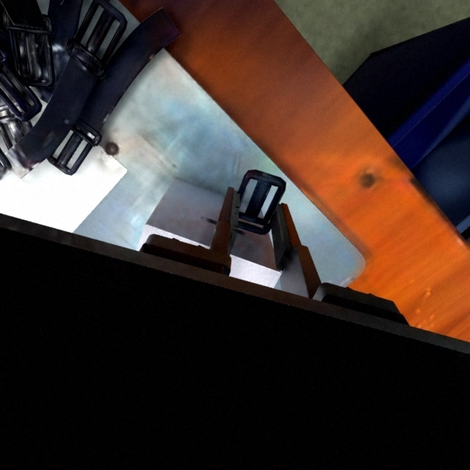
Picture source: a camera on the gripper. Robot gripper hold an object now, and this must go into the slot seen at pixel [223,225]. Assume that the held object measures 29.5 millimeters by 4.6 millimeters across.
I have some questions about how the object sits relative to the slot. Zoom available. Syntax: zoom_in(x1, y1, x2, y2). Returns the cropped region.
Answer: zoom_in(170, 120, 330, 280)
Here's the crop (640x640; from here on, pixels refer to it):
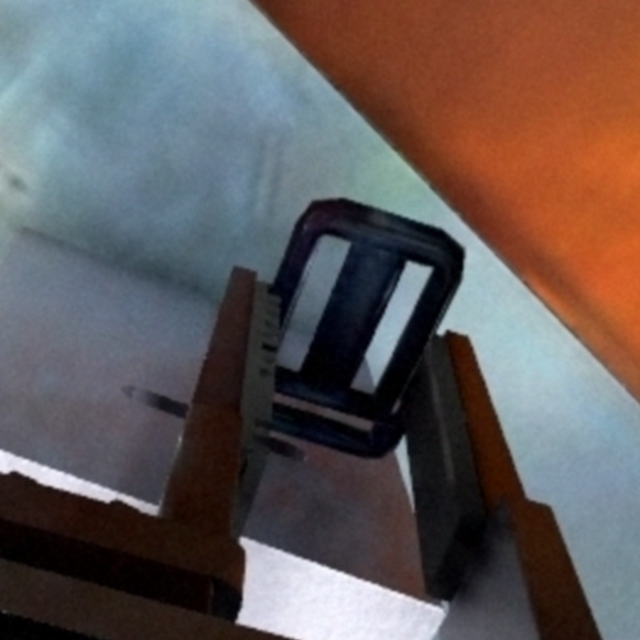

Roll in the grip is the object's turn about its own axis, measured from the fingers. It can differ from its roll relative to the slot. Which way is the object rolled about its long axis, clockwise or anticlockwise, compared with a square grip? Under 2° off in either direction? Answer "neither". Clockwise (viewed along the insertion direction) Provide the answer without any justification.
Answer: neither

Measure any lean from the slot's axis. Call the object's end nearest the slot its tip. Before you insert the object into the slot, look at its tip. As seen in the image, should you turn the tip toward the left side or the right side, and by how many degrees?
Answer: The left side, 2 degrees

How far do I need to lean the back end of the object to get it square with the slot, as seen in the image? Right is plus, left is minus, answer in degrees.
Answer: 2°

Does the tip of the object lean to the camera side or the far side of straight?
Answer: It leans to the far side, by 25°.

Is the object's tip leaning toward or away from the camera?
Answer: It's leaning away from the camera.

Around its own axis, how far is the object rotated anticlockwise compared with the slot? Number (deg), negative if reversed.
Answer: -2
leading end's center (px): (299, 435)
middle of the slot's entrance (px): (215, 423)
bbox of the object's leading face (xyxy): [216, 407, 381, 464]
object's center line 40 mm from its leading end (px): (384, 239)
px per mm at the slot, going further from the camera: 2.2
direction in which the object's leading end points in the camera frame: [-0.26, 0.65, 0.71]
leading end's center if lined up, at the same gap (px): (224, 403)
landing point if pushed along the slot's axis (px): (290, 455)
